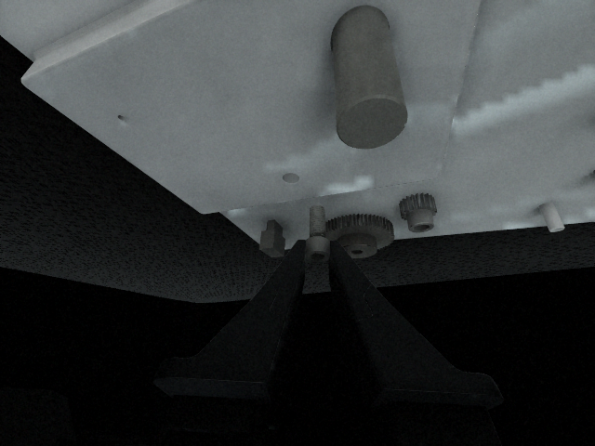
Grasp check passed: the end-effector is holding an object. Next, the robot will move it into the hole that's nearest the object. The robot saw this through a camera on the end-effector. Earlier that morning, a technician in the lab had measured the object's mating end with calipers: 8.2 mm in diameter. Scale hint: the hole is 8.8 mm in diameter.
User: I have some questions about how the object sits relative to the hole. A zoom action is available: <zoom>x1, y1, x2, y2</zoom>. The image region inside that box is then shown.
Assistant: <zoom>260, 170, 380, 290</zoom>
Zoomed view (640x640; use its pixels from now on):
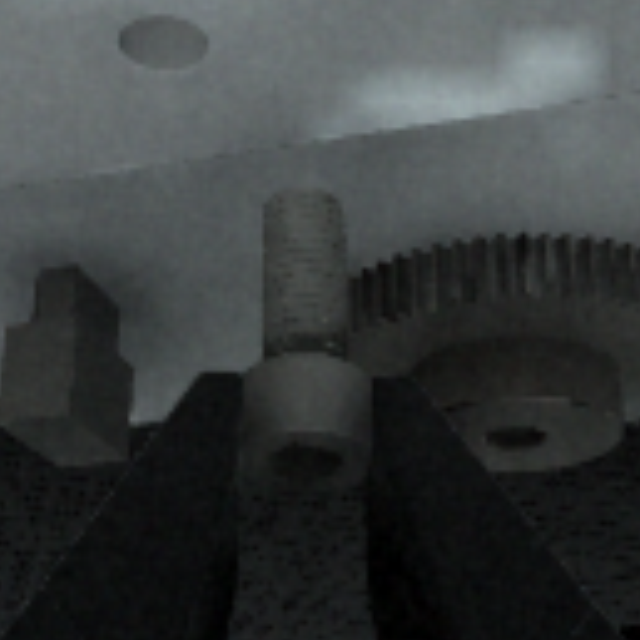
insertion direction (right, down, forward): [0.04, -0.89, 0.45]
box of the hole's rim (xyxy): [119, 17, 207, 71]
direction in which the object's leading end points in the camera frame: [0.04, -0.84, 0.55]
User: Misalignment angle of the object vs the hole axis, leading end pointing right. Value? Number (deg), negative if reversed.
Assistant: 0
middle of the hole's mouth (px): (163, 45)
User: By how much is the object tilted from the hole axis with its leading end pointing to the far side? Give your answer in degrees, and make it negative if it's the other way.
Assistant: 7
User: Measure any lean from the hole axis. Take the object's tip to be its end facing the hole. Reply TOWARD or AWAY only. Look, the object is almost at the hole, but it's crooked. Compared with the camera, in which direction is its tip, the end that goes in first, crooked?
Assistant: AWAY
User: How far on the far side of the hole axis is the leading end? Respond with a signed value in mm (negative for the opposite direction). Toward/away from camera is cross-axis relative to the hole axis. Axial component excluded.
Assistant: 8
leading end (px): (303, 211)
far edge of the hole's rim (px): (164, 71)
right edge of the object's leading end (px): (344, 212)
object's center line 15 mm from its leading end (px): (304, 338)
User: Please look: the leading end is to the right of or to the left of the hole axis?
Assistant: right
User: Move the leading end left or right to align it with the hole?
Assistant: left
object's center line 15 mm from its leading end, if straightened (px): (303, 346)
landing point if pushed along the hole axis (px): (304, 94)
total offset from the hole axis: 17 mm
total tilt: 7°
